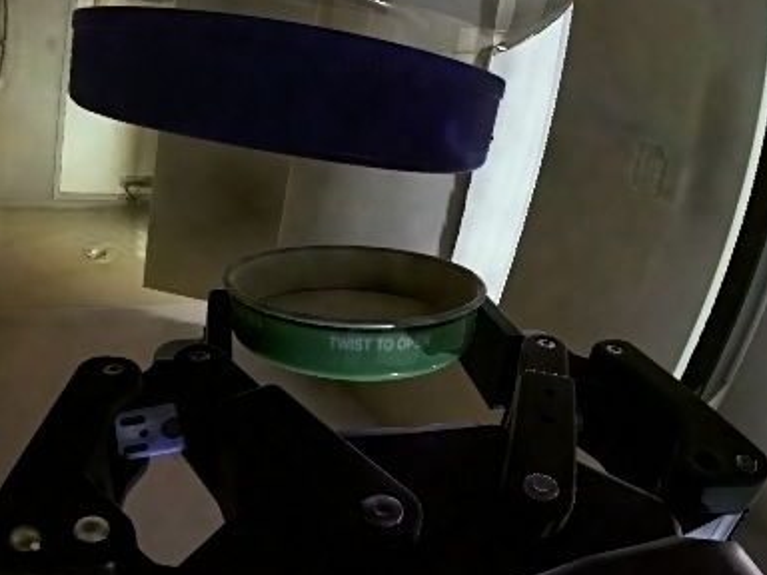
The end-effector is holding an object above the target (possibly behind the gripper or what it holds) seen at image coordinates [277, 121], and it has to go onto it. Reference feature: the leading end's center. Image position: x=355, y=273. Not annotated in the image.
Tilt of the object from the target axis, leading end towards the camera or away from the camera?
away

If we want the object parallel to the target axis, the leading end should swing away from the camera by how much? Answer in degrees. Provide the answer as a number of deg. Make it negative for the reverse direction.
-5.7

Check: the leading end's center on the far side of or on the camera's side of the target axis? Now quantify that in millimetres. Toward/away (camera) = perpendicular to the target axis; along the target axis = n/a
Can't tell exactly from this view: somewhere between 14.0 mm to the camera's side and 2.0 mm to the far side. I'd look again from closer, or from another side.

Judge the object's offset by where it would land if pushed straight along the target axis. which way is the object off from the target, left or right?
right

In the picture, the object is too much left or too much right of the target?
Too much right

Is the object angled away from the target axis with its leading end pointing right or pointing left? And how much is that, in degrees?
left, 9.8°

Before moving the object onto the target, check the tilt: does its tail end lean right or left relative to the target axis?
right

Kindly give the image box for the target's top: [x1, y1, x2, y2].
[71, 91, 478, 176]

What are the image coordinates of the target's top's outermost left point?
x=92, y=93

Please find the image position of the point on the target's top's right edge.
x=474, y=162

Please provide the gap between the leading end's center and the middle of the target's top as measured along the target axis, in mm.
37.1 mm

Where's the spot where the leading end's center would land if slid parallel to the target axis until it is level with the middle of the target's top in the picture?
x=384, y=144
